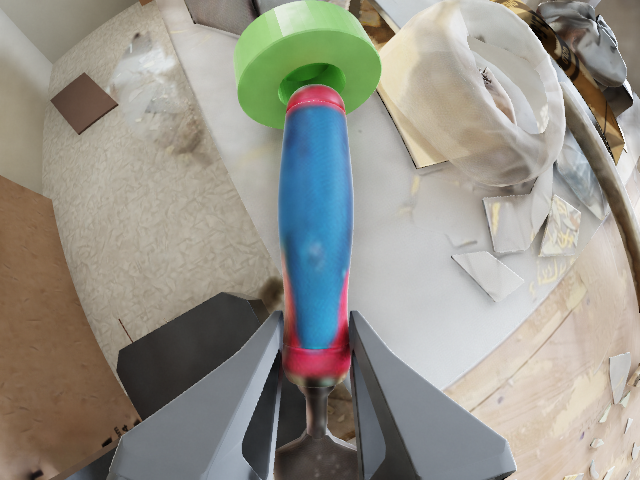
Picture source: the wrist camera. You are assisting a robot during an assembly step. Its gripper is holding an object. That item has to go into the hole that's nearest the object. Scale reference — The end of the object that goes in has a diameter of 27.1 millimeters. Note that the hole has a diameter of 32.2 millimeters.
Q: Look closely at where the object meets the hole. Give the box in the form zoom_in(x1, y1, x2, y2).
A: zoom_in(200, 0, 480, 280)
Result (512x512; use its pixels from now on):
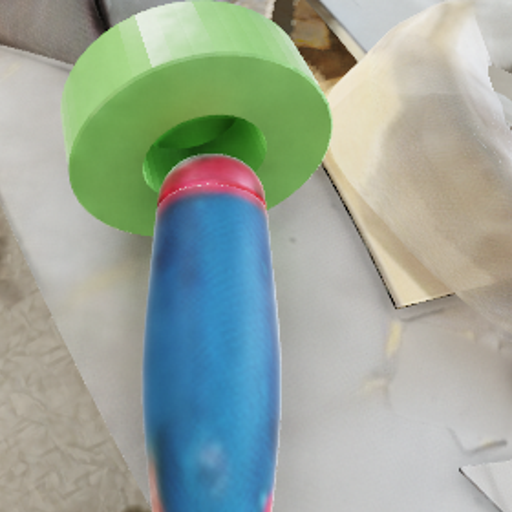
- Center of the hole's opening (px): (205, 160)
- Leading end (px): (211, 177)
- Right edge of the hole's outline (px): (266, 142)
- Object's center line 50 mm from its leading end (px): (211, 367)
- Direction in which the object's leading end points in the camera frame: [-0.01, -0.99, 0.15]
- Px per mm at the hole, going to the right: 3.9
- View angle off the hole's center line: 49°
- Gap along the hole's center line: 6.1 mm
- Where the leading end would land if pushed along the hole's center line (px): (205, 160)
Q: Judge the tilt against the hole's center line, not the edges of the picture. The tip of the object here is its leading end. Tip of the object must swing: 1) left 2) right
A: 1
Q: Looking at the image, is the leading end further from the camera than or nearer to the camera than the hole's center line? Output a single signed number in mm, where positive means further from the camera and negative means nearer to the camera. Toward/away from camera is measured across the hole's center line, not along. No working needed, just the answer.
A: -0.1
